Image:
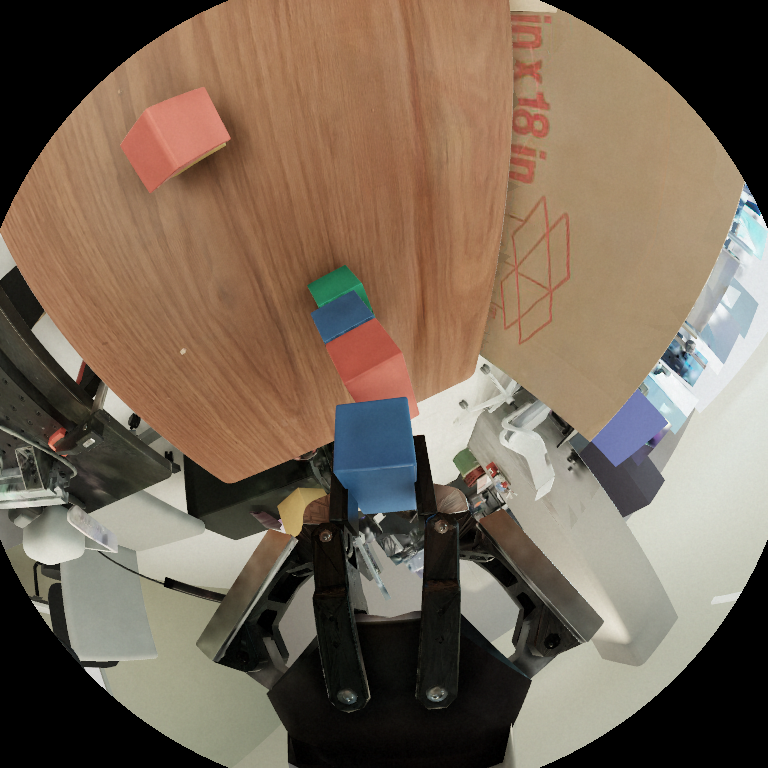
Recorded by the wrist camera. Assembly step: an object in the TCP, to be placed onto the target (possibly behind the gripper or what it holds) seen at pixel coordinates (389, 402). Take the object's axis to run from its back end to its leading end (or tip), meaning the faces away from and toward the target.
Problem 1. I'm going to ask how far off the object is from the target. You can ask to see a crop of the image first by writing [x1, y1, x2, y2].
[240, 340, 470, 570]
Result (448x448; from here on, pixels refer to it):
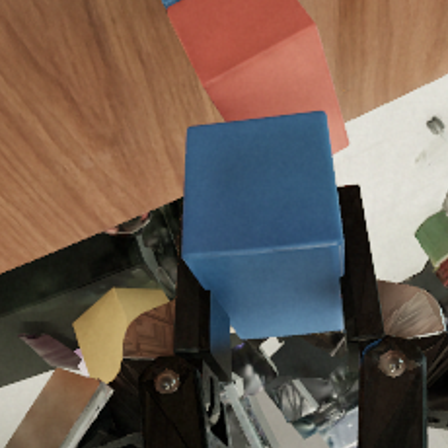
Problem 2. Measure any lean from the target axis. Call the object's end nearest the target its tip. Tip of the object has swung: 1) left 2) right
2
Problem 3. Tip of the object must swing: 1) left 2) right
1
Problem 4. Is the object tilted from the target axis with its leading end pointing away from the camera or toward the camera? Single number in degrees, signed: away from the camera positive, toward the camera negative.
6.3
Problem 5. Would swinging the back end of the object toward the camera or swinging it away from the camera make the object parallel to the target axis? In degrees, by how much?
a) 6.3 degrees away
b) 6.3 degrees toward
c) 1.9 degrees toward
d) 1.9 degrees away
a
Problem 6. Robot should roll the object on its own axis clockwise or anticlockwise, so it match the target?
anticlockwise
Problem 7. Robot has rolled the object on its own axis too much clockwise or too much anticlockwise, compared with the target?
clockwise
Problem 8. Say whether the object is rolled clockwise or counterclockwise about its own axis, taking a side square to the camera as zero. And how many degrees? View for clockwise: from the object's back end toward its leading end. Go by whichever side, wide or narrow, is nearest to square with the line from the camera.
5.1 degrees counterclockwise
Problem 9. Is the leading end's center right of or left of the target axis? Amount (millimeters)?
12 mm left
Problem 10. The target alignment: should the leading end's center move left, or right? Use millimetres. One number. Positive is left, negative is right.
-12
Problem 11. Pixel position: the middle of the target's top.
[290, 122]
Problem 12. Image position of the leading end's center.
[272, 188]
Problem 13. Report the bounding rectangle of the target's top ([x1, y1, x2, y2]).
[201, 23, 352, 192]
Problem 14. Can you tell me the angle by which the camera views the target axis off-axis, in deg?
58.1
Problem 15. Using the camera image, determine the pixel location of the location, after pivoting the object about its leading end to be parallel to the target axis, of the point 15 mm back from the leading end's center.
[300, 239]
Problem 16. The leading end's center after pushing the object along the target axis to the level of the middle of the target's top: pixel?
[246, 140]
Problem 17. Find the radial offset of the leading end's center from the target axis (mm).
13
